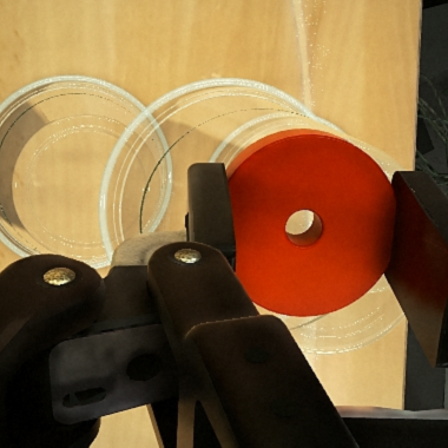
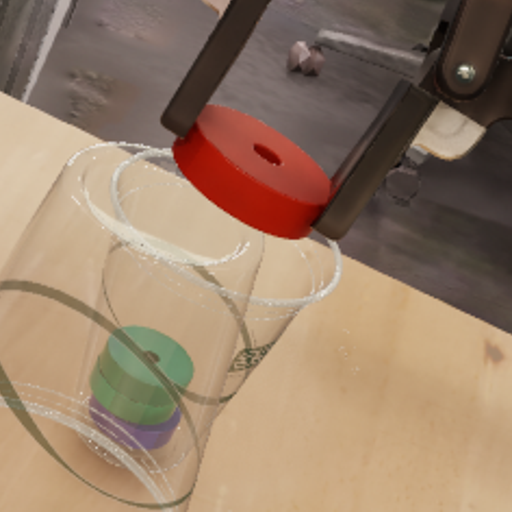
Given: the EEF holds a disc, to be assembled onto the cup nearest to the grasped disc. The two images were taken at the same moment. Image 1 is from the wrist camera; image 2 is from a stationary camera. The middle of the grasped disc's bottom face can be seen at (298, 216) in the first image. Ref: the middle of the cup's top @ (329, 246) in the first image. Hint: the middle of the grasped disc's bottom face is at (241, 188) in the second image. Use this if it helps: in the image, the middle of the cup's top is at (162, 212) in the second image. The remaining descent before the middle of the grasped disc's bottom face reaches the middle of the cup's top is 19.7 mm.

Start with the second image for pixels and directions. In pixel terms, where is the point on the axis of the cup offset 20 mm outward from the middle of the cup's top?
(193, 144)
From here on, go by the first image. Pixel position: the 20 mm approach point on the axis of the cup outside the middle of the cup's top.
(362, 259)
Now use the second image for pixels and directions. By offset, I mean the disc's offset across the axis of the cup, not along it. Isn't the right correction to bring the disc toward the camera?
No
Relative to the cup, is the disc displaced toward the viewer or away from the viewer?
Toward the viewer
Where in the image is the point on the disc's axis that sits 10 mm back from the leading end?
(264, 153)
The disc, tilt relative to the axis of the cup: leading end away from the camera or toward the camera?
toward
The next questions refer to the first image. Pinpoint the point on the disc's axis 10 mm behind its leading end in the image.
(307, 228)
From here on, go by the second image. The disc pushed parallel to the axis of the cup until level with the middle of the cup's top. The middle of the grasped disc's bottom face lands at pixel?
(208, 256)
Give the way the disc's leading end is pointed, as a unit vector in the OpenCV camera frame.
[-0.48, 0.78, 0.41]
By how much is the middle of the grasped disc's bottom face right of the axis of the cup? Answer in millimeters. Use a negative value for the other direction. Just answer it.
+14.2
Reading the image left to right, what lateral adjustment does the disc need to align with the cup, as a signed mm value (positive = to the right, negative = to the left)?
-14.2 mm
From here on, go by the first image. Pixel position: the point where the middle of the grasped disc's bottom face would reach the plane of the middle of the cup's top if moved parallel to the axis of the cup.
(272, 208)
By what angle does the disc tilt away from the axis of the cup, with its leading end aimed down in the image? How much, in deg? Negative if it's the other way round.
-10
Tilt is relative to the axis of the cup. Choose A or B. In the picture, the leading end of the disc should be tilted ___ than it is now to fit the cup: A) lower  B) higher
A
